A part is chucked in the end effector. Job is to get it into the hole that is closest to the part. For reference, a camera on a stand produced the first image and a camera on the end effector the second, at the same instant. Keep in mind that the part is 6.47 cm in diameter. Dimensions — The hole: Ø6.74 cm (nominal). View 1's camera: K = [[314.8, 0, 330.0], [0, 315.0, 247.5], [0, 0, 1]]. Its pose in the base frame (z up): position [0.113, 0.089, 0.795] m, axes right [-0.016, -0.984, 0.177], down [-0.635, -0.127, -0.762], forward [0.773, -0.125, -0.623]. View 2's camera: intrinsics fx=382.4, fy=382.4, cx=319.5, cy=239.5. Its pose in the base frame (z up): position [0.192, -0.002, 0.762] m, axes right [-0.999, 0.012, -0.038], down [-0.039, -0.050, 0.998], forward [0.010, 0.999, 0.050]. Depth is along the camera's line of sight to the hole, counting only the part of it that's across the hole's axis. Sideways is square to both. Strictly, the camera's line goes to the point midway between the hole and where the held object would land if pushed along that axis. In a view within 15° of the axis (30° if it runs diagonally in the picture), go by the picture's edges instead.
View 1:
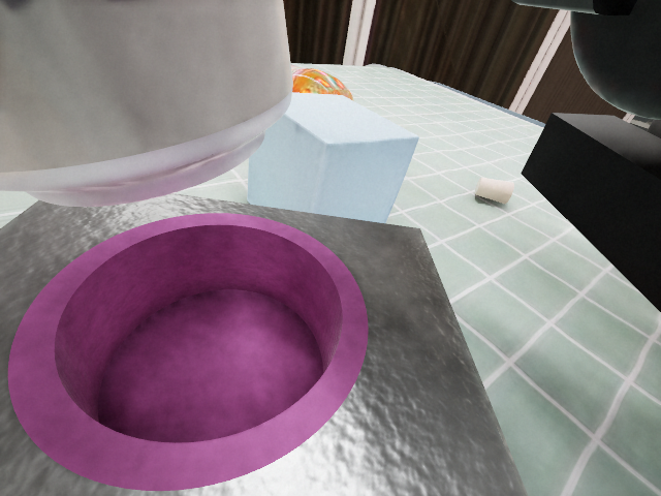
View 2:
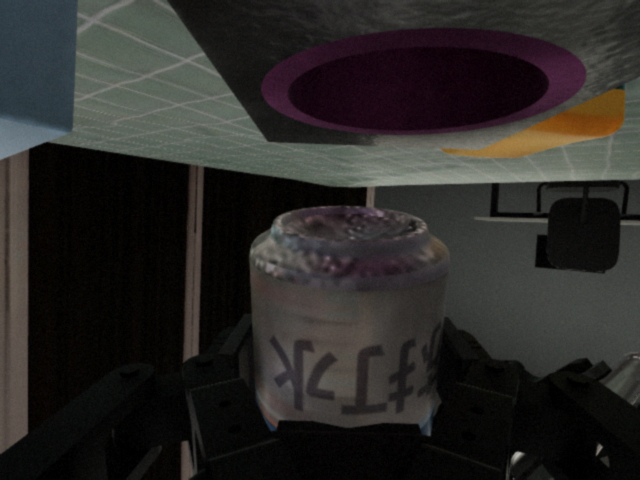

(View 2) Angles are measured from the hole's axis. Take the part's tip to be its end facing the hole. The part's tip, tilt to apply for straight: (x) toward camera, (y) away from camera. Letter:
y

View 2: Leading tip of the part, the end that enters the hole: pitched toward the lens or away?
Toward the lens

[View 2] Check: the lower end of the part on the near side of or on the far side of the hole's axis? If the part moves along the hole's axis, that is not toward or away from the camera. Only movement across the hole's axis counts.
Far side

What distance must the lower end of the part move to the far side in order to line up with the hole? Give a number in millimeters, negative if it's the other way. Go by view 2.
-13.5
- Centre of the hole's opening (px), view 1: [217, 300]
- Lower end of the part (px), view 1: [156, 147]
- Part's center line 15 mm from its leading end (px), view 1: [124, 73]
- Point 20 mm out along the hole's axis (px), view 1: [213, 242]
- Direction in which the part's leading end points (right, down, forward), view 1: [0.06, 0.76, 0.65]
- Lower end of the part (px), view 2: [349, 220]
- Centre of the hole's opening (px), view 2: [408, 101]
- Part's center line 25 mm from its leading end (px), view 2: [346, 291]
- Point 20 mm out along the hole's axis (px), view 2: [405, 173]
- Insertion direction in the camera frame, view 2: [0.04, -1.00, -0.05]
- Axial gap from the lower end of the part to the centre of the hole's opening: 33.6 mm
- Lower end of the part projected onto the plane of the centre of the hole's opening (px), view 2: [353, 115]
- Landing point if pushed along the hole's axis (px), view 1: [175, 257]
